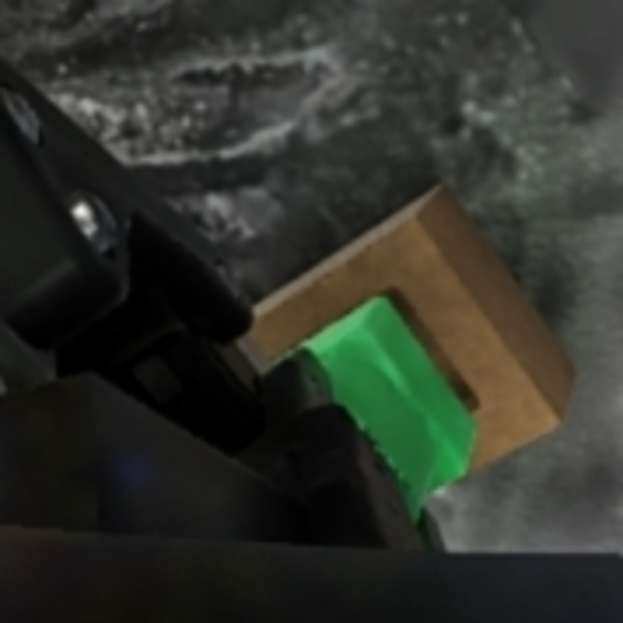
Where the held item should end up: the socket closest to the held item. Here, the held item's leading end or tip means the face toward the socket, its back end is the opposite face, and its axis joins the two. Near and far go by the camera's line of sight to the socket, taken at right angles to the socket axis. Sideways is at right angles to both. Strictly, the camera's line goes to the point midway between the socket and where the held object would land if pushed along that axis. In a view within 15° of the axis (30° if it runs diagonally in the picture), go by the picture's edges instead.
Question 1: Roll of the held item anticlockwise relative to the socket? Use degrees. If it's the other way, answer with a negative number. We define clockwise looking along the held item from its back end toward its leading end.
0
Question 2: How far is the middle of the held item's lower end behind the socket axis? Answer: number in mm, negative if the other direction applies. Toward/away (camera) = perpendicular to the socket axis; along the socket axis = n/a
-9.9
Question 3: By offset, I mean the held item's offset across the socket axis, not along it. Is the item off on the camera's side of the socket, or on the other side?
the camera's side
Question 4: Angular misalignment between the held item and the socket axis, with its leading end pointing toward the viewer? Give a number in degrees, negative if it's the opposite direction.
-6
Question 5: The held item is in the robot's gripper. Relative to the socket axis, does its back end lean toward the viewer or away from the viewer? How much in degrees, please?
toward, 6 degrees
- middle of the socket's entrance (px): (323, 412)
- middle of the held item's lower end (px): (297, 440)
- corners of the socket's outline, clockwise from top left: (180, 413), (394, 282), (483, 406), (262, 521)
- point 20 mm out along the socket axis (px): (291, 454)
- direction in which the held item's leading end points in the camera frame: [0.22, -0.15, 0.96]
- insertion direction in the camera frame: [0.31, -0.21, 0.93]
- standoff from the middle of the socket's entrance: 28.8 mm
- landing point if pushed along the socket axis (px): (344, 379)
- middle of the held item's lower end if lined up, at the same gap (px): (276, 475)
